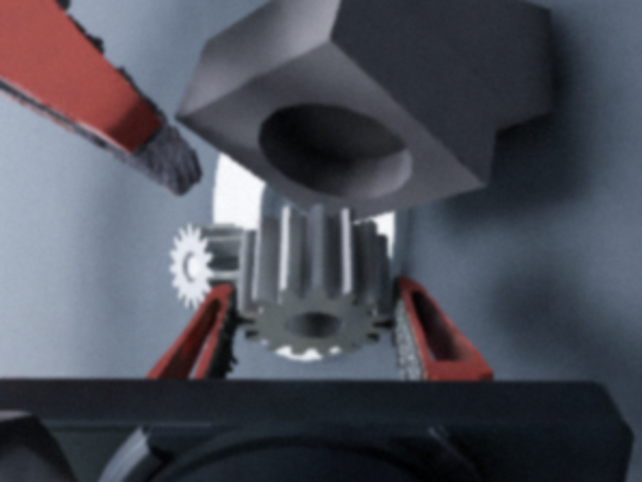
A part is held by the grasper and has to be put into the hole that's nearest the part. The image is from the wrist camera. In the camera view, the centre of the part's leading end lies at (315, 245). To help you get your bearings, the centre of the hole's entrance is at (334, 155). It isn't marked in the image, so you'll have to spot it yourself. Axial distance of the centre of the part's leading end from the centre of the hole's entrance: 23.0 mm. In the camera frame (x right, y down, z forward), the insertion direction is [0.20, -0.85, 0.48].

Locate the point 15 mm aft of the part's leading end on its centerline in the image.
(314, 292)
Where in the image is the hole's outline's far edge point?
(324, 194)
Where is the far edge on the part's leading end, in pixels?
(307, 281)
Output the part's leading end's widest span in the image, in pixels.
147
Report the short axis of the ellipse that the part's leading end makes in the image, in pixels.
78
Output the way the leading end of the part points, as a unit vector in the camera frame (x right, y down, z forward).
[-0.02, -0.83, 0.55]
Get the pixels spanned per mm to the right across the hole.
3.5
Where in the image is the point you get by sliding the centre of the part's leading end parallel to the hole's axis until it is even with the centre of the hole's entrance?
(332, 180)
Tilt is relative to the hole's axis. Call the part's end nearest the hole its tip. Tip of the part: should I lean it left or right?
Right.
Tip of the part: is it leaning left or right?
Left.
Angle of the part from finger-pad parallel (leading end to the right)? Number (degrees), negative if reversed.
0
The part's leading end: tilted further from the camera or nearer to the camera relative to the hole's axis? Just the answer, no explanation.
further
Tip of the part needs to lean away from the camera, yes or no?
No
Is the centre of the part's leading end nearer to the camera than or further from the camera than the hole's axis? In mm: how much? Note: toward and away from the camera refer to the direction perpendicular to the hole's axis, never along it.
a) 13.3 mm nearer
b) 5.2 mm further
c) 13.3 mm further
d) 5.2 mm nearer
c
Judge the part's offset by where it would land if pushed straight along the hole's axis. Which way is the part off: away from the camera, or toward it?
away
